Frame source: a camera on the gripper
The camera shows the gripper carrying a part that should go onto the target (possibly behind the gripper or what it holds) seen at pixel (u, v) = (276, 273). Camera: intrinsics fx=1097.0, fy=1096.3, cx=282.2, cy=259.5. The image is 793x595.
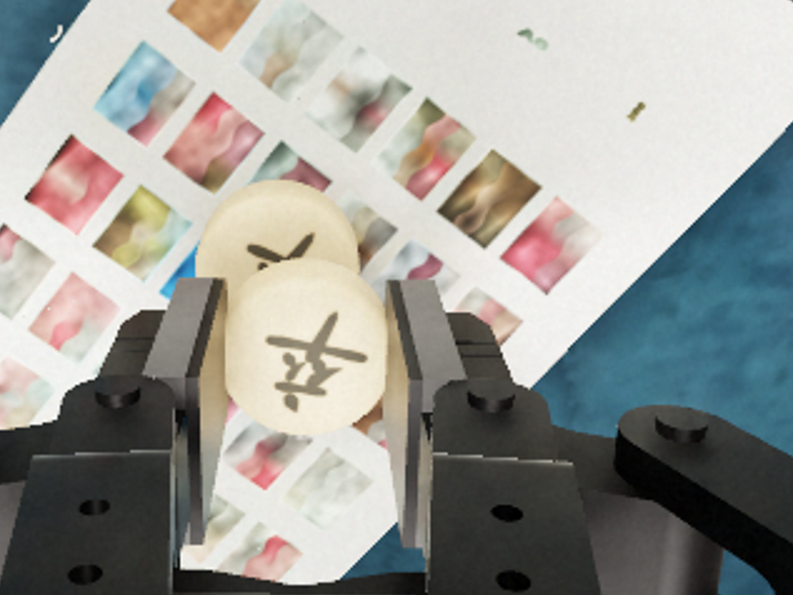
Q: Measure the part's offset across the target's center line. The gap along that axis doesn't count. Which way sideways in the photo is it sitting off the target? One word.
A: right

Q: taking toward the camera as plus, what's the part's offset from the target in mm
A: -8 mm

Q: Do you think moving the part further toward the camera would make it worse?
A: No

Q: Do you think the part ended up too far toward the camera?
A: No
